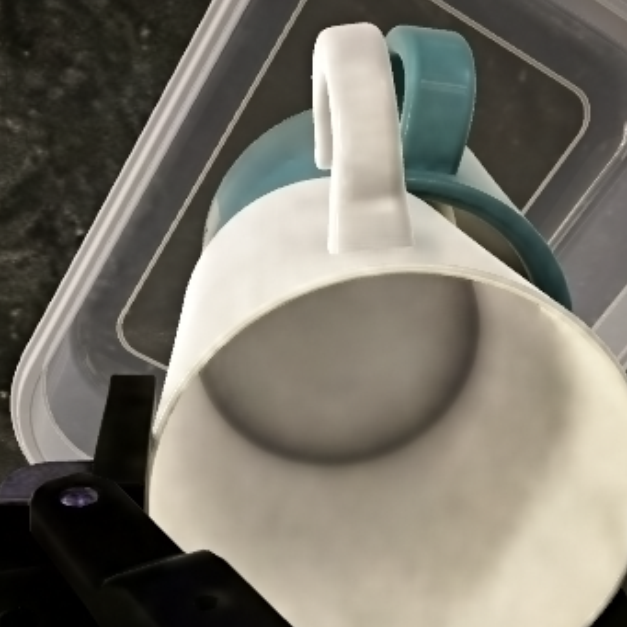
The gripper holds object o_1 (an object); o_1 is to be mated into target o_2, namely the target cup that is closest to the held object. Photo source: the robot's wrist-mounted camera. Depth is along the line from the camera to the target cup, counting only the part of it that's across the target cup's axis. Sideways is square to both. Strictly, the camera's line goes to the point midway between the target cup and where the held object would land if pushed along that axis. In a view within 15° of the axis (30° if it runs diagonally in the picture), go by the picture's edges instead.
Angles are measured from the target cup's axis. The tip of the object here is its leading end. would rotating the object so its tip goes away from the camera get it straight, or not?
no

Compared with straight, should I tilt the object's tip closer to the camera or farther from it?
Closer to the camera.

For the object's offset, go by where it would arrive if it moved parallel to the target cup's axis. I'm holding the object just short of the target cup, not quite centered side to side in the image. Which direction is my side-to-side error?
Leftward.

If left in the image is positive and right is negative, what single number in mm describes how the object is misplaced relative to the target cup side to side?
+10 mm

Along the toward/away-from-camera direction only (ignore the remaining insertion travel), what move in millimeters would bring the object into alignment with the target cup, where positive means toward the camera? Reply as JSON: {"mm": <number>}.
{"mm": -14}
